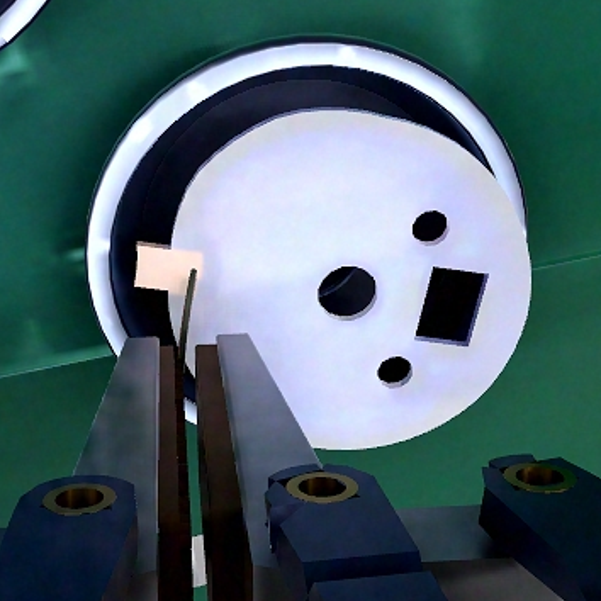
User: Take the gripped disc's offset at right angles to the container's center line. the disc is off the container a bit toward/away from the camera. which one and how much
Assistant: away, 4.2 mm

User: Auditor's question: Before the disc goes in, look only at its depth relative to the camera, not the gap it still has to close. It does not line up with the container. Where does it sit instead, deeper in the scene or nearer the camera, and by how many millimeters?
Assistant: Deeper in the scene, 4.2 mm

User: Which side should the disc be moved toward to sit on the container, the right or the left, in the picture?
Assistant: left

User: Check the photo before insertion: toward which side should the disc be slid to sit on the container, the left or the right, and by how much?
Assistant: The left, 1.7 mm

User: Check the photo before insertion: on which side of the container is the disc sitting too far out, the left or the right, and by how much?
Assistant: The right, 1.7 mm
